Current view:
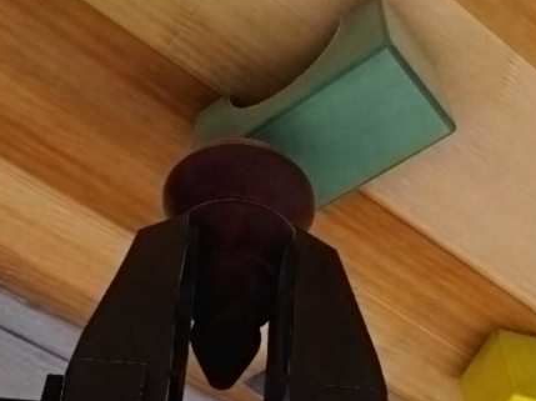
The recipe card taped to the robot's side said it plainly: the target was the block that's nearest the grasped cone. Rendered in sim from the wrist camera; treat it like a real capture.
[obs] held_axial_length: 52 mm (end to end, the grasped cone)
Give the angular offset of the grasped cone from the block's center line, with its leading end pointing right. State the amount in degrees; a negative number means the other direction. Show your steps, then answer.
Leading end at (241, 184)
50 mm back along its center line: (221, 377)
If it were straight, that would be at (223, 356)
The difference has a component of 2.7 px left
At about 5.61 px/mm, that's 2.7 / 5.61 = 0.5 mm
Its tail end leans asin(0.5 / 50) = 1° that way, so its leading end points right
=> 1
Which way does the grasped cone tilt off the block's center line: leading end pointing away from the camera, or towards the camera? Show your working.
If it were straight, the grasped cone would be seen about 37° from end-on
It's seen about 44° from end-on
Its tail end leans 44 - 37 = 7° away from the camera, so its leading end points towards the camera
=> towards
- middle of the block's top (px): (317, 154)
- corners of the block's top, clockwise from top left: (182, 175), (389, 40), (460, 132), (257, 248)
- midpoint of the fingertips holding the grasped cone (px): (233, 259)
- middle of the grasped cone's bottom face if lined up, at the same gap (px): (318, 185)
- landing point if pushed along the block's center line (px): (244, 153)
